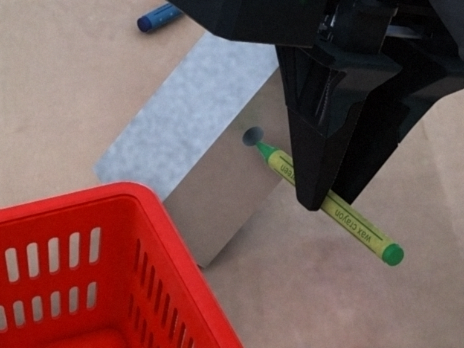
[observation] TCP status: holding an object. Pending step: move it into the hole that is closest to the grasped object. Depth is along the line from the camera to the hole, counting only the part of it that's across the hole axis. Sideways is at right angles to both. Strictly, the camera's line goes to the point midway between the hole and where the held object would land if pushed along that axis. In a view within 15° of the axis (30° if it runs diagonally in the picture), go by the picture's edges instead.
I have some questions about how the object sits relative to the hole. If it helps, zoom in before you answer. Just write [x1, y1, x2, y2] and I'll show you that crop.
[200, 110, 300, 210]
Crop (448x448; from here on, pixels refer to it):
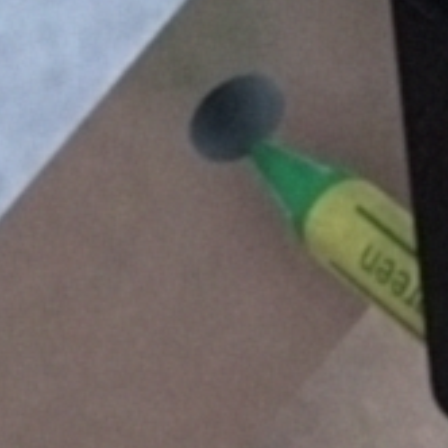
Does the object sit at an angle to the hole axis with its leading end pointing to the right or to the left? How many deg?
left, 8°
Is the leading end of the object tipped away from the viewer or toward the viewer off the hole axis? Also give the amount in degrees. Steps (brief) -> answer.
Leading end at x=257, y=150
20 mm back along its center line: x=381, y=252
If it were straight, that would be at x=359, y=279
The difference has a component of 6.3 px toward the viewer
At about 8.14 px/mm, that's 6.3 / 8.14 = 0.8 mm
Its rear end leans asin(0.8 / 20) = 2° that way, so its leading end points away from the viewer
Final answer: away, 2°
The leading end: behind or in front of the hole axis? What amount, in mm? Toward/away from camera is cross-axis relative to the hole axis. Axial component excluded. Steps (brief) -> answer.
Leading end at x=257, y=150, hole at x=236, y=118
Gap along the axis ≈ 3.0 mm
Pushed straight in, it lands at x=242, y=131
Its miss has a component of 13.2 px away from the viewer
Scale that way ≈ 8.15 px/mm
Offset = 13.2 / 8.15 = 1.6 mm
Final answer: behind, 1.6 mm
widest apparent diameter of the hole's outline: 107 px
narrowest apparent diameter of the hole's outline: 76 px
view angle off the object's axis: 43°
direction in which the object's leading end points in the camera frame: [-0.52, -0.45, 0.73]
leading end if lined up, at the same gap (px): x=252, y=137
